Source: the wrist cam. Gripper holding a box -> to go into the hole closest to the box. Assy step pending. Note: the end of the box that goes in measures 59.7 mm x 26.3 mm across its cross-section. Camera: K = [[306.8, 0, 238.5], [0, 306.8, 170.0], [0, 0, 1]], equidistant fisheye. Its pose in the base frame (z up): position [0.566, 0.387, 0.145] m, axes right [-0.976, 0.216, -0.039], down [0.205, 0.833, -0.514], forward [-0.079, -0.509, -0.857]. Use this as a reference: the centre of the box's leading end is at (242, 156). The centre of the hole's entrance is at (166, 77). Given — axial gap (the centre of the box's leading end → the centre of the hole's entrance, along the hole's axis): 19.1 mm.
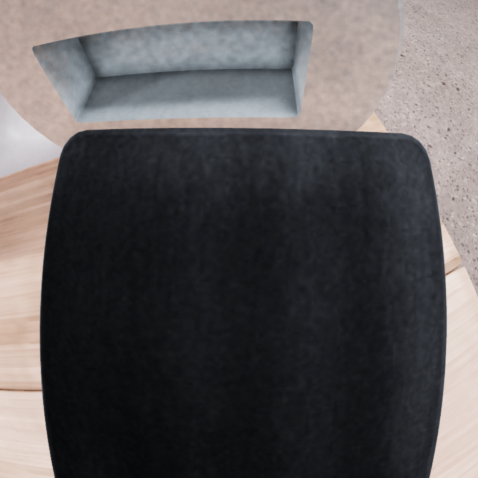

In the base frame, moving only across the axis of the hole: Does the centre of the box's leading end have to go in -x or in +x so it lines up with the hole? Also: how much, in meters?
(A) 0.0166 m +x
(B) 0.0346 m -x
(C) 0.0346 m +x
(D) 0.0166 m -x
A
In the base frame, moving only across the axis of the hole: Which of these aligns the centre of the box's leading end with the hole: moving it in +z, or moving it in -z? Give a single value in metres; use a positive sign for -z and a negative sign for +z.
-0.0029
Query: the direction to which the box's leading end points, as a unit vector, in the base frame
[-0.23, -0.96, 0.18]
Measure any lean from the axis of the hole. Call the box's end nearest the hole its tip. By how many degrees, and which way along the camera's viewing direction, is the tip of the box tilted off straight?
9.8° toward the camera
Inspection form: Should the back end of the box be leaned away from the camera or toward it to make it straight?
The back end should be leaned 9.8° toward the camera.
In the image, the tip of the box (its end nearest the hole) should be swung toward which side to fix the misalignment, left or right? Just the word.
right
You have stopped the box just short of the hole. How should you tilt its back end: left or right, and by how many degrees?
Left, 2.8°
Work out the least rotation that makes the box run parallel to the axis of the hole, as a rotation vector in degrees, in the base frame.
[10, -2, -1]
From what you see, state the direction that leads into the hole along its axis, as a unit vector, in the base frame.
[-0.24, -0.97, 0.00]
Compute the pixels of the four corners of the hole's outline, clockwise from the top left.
(30, 47), (314, 21), (299, 117), (76, 123)
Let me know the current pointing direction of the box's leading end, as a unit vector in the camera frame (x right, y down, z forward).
[0.01, -0.93, 0.36]
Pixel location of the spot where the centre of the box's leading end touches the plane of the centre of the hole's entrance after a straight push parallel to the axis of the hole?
(244, 85)
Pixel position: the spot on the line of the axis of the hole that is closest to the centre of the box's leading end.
(149, 147)
